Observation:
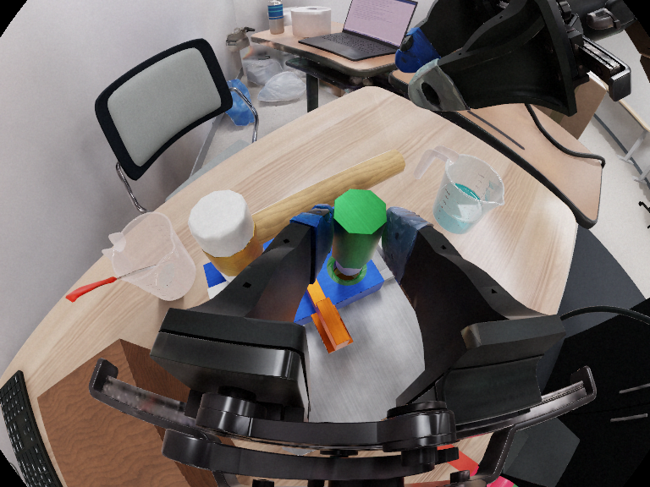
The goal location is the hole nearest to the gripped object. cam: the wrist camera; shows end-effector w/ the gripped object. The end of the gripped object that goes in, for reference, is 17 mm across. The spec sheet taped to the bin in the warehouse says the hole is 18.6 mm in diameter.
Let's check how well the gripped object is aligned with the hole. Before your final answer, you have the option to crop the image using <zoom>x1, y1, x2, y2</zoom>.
<zoom>310, 190, 430, 310</zoom>
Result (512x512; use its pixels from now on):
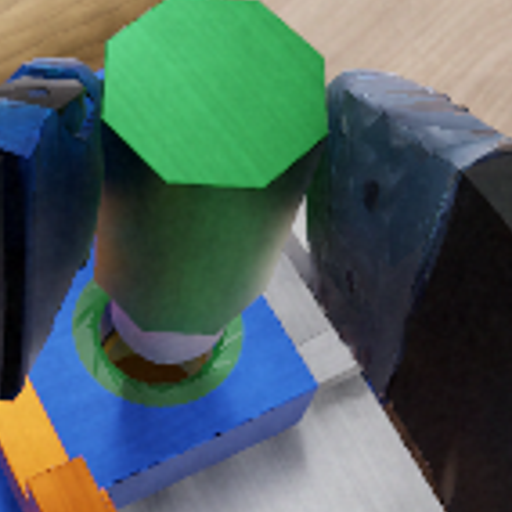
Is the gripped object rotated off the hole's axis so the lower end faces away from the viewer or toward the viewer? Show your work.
If it were straight, the gripped object would be seen about 27° from end-on
It's seen about 21° from end-on
Its rear end leans 27 - 21 = 6° toward the viewer, so its lower end points away from the viewer
Answer: away
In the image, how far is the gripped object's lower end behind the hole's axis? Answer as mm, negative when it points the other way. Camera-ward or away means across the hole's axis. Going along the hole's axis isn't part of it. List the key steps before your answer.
Lower end at (167, 318), hole at (158, 327)
Gap along the axis ≈ 9.8 mm
Pushed straight in, it lands at (162, 346)
Its miss has a component of 18.2 px toward the viewer
Scale that way ≈ 5.78 px/mm
Offset = 18.2 / 5.78 = 3.1 mm
Answer: -3.1
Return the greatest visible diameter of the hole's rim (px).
126 px
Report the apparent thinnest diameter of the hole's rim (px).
112 px
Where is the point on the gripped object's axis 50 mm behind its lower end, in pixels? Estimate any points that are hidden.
(202, 153)
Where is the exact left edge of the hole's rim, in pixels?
(95, 316)
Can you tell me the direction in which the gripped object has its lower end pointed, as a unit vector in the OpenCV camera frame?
[0.01, 0.43, 0.90]
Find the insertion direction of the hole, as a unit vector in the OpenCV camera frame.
[0.00, 0.51, 0.86]
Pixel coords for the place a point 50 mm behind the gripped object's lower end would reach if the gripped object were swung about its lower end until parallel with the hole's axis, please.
(203, 115)
